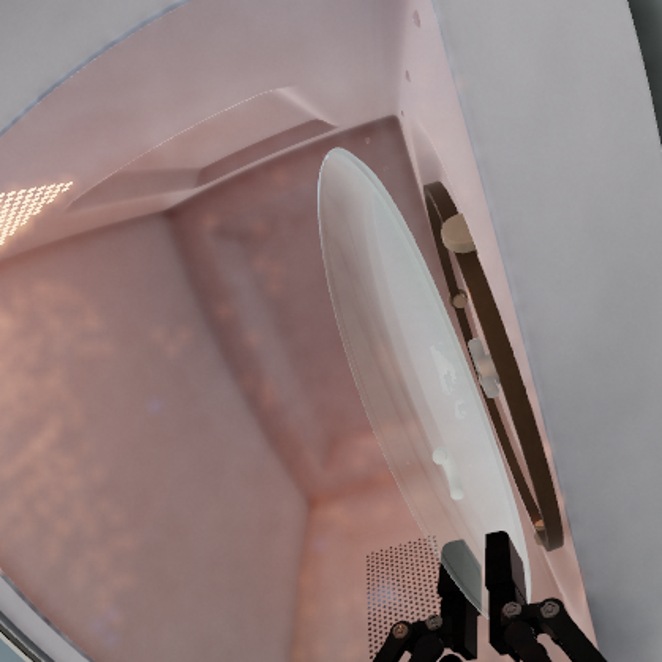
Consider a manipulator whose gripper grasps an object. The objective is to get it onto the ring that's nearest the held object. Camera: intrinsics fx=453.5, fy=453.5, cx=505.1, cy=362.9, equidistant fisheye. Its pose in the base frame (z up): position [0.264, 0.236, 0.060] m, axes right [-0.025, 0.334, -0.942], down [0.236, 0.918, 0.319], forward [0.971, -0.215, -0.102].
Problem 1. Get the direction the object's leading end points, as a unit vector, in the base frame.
[-0.10, -0.02, -0.99]
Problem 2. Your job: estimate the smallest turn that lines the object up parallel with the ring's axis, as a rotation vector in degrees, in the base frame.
[1, -6, 0]
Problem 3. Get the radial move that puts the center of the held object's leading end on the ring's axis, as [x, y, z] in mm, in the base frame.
[-7.1, 1.8, 0.0]
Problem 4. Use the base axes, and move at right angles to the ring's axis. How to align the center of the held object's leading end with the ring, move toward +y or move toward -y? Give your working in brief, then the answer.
Move toward the bottom of the picture ≈ 0.2 mm, along [0.22, 0.98, 0.00]
Move further from the camera ≈ -7.3 mm, along [0.98, -0.22, 0.00]
y: 0.2 × 0.98 + -7.3 × -0.22 = 1.8 mm
=> +y
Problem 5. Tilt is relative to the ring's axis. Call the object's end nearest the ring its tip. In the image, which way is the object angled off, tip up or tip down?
Tip up
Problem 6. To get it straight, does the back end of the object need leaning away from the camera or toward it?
Toward the camera
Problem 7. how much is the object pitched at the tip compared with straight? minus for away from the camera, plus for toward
+6°
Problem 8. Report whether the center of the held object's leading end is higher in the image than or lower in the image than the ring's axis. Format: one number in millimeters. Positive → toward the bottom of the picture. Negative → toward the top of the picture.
-0.2
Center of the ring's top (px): (480, 370)
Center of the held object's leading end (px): (457, 377)
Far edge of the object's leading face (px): (471, 372)
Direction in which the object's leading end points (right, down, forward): [0.93, -0.36, 0.01]
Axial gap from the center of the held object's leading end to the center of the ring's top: 12.0 mm
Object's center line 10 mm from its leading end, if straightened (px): (438, 384)
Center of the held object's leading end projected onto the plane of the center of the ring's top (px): (479, 369)
